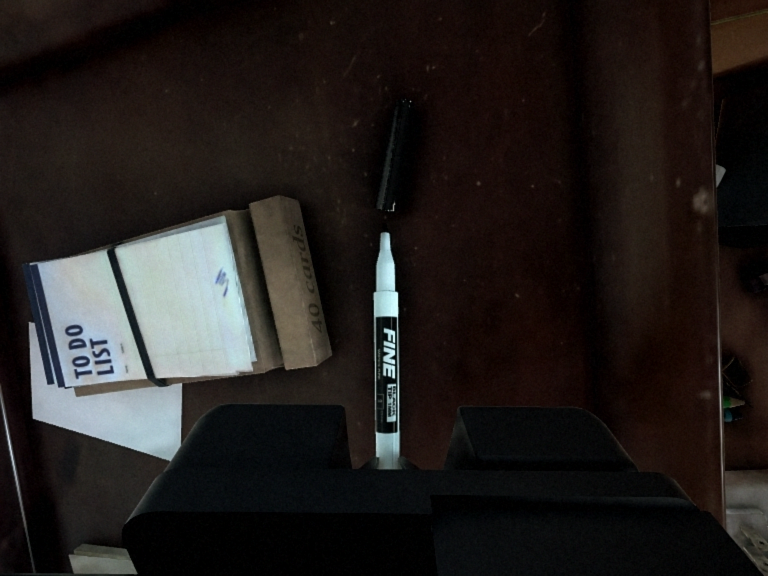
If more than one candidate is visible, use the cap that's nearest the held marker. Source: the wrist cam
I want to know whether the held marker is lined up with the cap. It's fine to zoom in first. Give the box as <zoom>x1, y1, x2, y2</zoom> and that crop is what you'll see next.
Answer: <zoom>330, 180, 430, 280</zoom>
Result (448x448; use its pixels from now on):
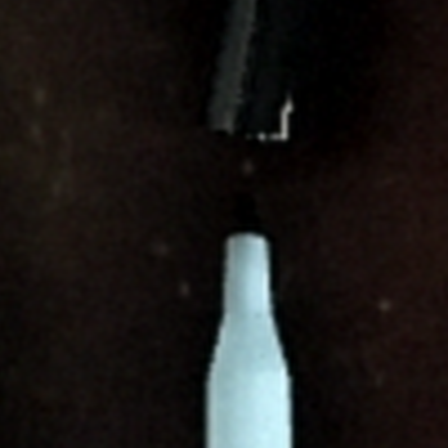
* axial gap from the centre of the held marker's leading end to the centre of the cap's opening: 5.2 mm
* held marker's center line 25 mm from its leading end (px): (249, 425)
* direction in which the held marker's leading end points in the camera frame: [-0.01, -0.99, 0.17]
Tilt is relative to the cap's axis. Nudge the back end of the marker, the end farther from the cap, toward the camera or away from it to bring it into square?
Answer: Away from it
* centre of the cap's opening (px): (251, 139)
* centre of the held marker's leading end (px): (246, 191)
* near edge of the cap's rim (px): (251, 137)
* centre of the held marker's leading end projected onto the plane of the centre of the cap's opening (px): (254, 142)
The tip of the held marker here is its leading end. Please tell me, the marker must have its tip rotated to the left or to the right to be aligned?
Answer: To the right.
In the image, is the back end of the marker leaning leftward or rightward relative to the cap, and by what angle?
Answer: Rightward, 10°
